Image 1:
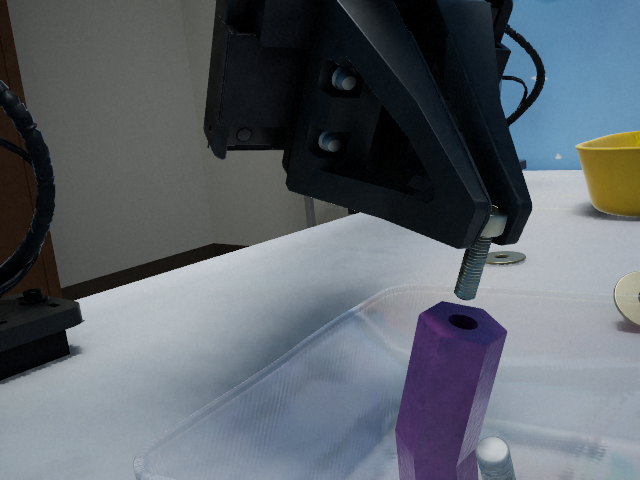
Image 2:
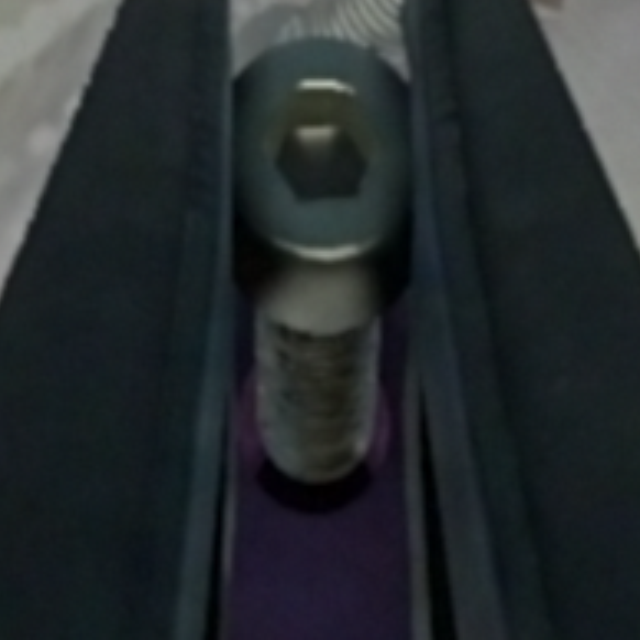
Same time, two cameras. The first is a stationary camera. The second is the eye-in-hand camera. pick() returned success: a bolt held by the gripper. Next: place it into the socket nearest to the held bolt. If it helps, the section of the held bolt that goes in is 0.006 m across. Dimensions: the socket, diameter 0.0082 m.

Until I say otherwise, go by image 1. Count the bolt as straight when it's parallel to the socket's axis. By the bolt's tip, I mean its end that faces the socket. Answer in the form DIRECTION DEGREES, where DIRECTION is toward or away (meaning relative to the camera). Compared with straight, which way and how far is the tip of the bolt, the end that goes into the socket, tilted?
away 4

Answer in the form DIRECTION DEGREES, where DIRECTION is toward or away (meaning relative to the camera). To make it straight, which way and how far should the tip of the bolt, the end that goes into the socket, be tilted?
toward 4

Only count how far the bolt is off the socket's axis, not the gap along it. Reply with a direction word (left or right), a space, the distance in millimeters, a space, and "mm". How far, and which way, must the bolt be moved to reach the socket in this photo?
right 1.4 mm

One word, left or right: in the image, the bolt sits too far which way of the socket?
left

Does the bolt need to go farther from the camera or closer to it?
Closer to the camera, by 1.4 mm.

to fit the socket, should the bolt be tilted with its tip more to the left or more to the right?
right
